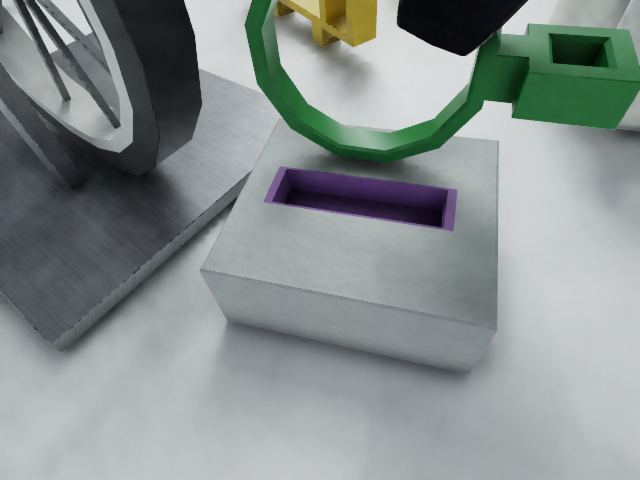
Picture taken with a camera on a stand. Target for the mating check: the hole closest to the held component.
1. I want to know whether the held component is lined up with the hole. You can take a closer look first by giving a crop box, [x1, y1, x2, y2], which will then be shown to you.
[250, 0, 590, 340]
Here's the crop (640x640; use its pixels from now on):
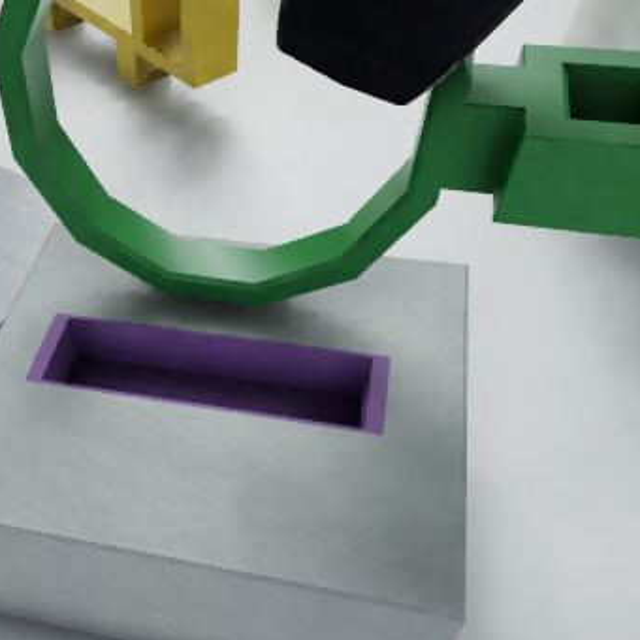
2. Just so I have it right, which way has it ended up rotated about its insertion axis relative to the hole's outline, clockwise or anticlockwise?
Clockwise
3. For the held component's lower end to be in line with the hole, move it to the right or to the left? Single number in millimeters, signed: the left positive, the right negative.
1.9
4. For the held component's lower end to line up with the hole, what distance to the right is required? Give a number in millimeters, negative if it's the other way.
-1.9
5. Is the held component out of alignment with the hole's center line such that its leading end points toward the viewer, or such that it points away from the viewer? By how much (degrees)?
away, 1°
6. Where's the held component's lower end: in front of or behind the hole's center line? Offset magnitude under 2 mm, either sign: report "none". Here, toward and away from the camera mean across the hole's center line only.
behind
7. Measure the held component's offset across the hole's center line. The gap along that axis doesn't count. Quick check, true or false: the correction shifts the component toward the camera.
True
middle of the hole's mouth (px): (205, 368)
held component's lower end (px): (216, 280)
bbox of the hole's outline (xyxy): [41, 317, 373, 428]
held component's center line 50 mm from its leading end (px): (222, 19)
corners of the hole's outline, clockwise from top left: (69, 317), (373, 357), (365, 428), (41, 379)
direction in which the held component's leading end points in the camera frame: [0.07, 0.60, 0.80]
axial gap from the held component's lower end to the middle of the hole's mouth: 3.3 mm
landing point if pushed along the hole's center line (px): (215, 293)
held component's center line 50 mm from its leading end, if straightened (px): (220, 18)
